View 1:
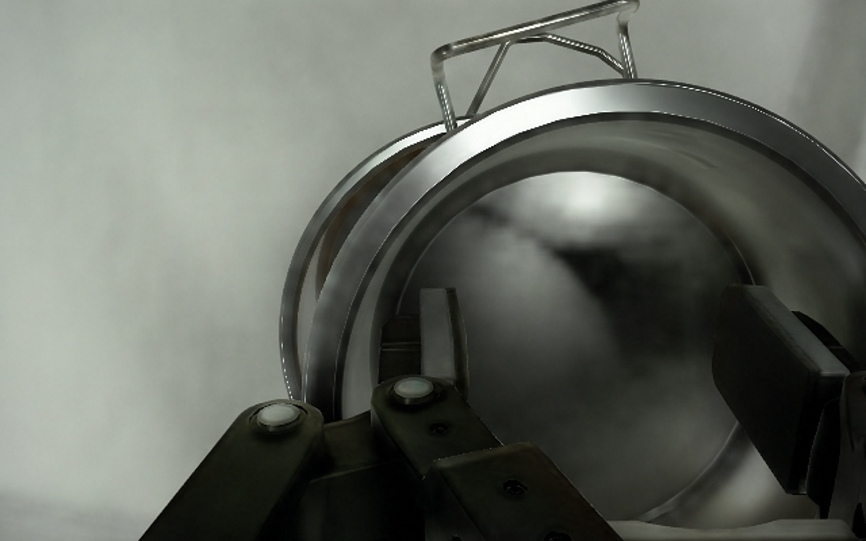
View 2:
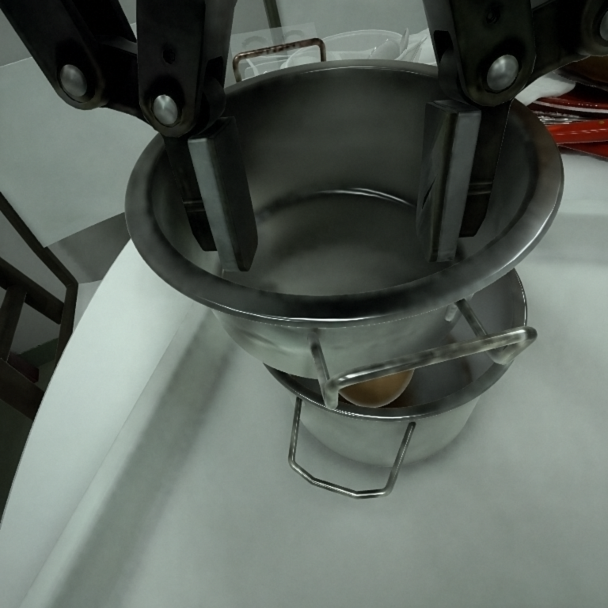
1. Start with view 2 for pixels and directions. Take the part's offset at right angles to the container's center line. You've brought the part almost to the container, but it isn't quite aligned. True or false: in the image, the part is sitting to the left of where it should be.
True
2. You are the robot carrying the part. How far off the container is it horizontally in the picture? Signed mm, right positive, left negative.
-14 mm
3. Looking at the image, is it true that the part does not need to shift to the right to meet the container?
No
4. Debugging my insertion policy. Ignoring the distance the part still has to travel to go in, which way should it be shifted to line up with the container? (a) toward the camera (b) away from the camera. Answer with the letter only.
a
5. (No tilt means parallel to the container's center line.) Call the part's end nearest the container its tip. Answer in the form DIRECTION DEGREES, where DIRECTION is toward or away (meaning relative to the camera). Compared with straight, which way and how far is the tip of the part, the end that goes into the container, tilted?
away 3
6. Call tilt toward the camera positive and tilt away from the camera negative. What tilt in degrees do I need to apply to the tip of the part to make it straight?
+3°
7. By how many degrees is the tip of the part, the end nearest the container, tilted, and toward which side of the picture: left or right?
3° to the left
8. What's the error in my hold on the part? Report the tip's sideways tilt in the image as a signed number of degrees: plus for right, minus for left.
-3°
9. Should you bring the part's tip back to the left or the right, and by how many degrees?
The right, 3°
